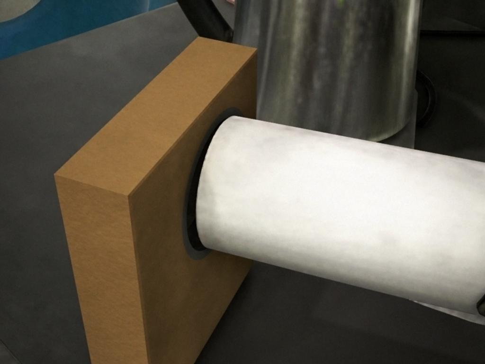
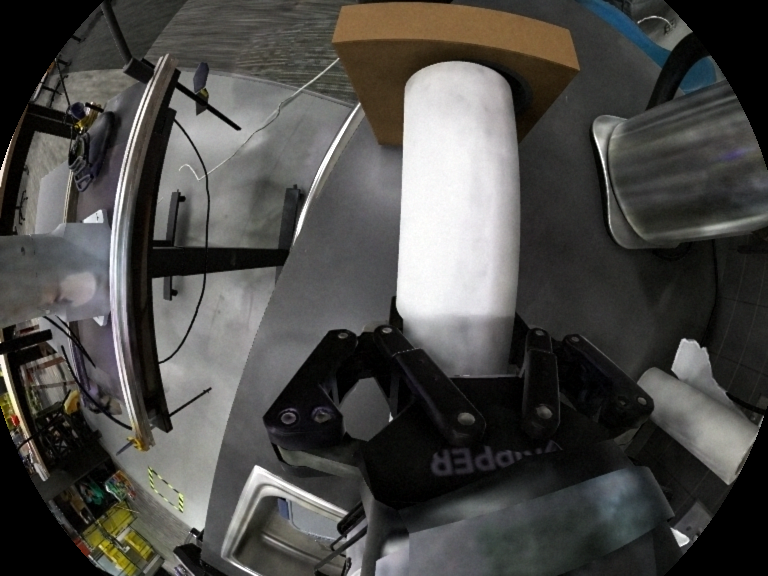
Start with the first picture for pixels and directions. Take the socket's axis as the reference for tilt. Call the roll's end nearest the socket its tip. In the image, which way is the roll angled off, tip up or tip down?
Tip down

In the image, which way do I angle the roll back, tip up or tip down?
Tip up

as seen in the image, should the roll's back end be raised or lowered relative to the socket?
it should be lowered.

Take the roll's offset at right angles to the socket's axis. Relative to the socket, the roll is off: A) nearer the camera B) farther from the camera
A

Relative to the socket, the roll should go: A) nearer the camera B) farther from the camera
B

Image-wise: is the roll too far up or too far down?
Too far up

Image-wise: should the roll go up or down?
Down
